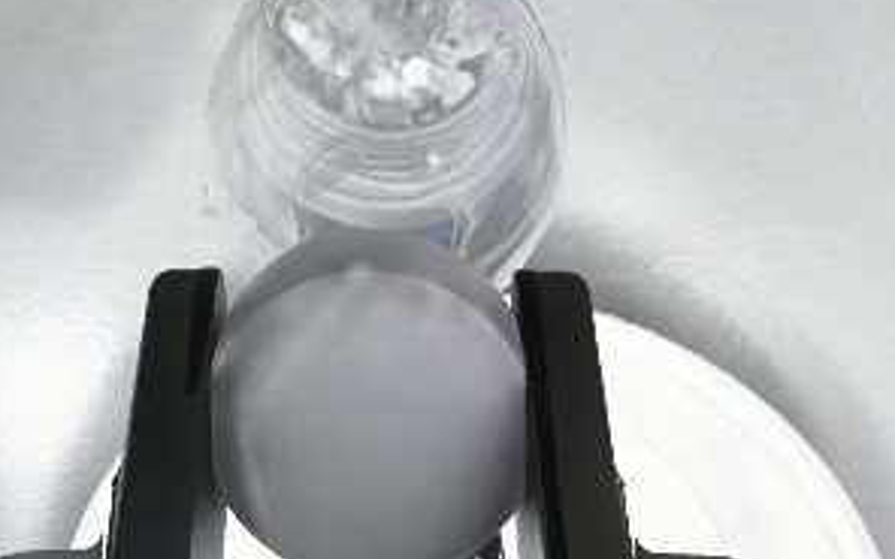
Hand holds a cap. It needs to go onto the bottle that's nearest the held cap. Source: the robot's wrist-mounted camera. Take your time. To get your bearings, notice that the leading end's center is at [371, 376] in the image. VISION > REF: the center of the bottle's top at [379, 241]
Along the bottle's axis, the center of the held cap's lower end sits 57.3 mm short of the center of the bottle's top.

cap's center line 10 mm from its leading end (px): [369, 422]
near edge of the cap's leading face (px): [377, 225]
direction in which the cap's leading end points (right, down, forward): [0.07, -0.16, 0.98]
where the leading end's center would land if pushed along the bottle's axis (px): [379, 192]
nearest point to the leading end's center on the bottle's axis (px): [371, 443]
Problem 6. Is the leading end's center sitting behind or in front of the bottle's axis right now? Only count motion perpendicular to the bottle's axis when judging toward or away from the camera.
in front
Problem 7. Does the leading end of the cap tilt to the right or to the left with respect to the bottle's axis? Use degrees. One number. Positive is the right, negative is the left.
-0.3
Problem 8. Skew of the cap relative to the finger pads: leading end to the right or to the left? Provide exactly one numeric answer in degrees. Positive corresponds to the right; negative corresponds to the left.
0.2
